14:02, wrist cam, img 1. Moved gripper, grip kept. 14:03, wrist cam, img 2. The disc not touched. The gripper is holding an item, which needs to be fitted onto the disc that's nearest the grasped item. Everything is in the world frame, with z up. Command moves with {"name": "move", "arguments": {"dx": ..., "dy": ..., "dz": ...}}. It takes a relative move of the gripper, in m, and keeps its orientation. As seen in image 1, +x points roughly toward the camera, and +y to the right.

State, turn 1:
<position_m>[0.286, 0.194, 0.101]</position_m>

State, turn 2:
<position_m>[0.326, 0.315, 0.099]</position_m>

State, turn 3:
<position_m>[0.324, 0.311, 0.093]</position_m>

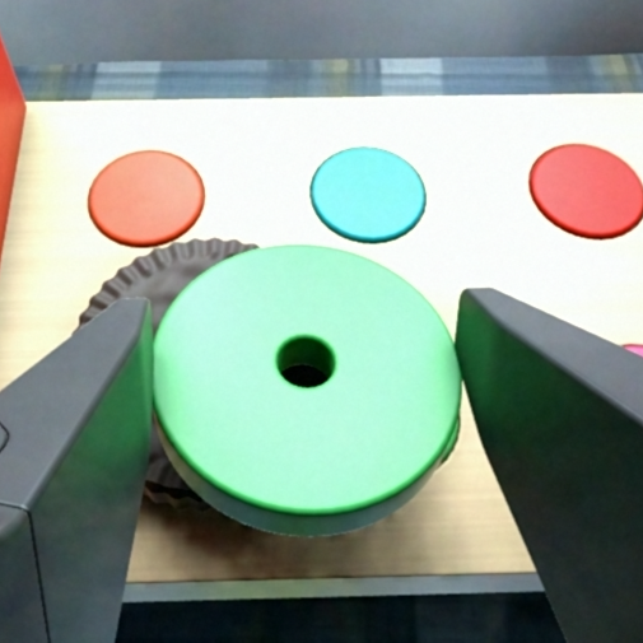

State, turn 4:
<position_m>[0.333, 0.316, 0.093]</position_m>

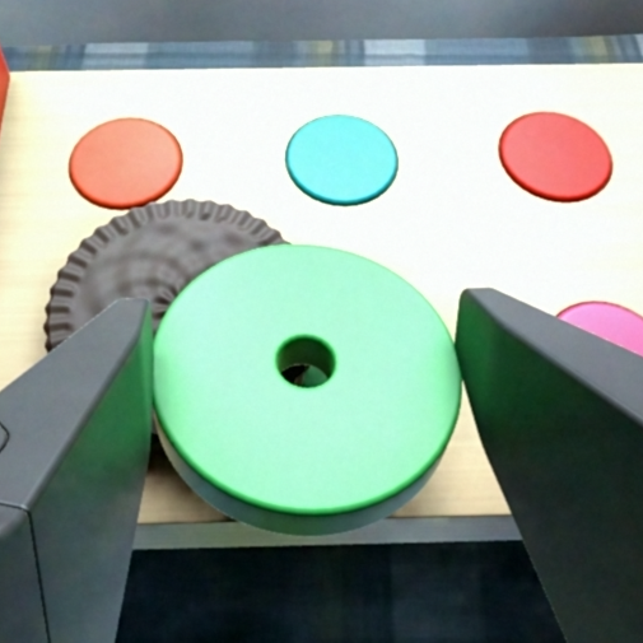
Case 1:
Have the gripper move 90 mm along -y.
{"name": "move", "arguments": {"dx": 0.000, "dy": -0.090, "dz": 0.000}}
